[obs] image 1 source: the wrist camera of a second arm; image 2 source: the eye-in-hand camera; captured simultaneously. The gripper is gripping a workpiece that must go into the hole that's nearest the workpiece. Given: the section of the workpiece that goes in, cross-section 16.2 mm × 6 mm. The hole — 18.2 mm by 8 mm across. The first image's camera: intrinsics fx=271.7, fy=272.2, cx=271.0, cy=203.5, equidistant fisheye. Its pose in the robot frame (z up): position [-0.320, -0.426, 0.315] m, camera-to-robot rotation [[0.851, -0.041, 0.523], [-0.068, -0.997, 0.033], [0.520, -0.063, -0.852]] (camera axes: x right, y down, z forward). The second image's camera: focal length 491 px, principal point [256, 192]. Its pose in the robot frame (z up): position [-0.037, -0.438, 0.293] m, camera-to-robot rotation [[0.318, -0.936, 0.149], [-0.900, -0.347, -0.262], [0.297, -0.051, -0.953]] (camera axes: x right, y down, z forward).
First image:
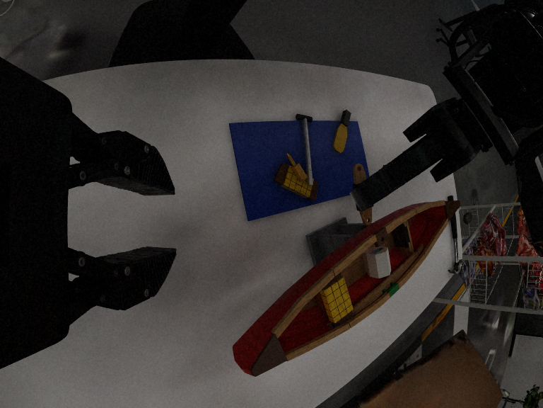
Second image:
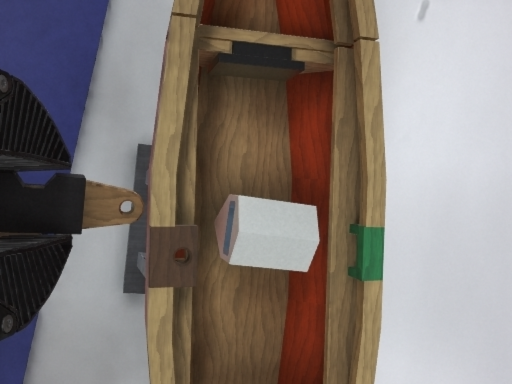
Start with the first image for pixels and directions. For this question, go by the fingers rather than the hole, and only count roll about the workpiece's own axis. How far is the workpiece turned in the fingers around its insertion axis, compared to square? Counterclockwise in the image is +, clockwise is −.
-12°
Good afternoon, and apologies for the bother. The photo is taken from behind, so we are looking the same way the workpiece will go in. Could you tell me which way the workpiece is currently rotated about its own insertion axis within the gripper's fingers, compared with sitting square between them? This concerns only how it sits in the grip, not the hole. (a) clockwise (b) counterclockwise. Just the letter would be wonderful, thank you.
a
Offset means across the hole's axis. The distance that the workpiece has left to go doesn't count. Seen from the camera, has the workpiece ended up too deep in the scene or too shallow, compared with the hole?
Too deep
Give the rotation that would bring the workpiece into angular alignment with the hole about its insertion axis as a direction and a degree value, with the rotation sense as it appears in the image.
anticlockwise 9 deg
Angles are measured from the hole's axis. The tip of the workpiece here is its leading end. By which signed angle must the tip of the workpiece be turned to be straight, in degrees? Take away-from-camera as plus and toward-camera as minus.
-8°
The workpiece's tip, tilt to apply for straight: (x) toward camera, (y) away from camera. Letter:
x
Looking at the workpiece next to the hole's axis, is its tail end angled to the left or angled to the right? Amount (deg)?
2 degrees right
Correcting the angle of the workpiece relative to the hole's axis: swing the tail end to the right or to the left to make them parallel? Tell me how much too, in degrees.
2 degrees left
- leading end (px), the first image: [368, 224]
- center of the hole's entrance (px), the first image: [377, 250]
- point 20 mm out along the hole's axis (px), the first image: [374, 236]
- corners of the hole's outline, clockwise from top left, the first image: [370, 252], [379, 247], [383, 248], [375, 253]
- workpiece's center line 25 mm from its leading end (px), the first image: [365, 207]
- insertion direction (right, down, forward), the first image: [0.25, 0.97, 0.08]
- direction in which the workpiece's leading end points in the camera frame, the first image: [0.25, 0.94, 0.22]
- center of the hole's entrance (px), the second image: [229, 227]
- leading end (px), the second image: [143, 207]
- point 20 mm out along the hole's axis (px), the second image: [181, 221]
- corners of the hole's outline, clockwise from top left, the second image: [229, 205], [234, 206], [228, 250], [223, 248]
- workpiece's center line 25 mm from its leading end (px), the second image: [79, 204]
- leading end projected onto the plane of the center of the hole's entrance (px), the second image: [223, 217]
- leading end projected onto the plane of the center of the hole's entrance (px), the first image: [372, 249]
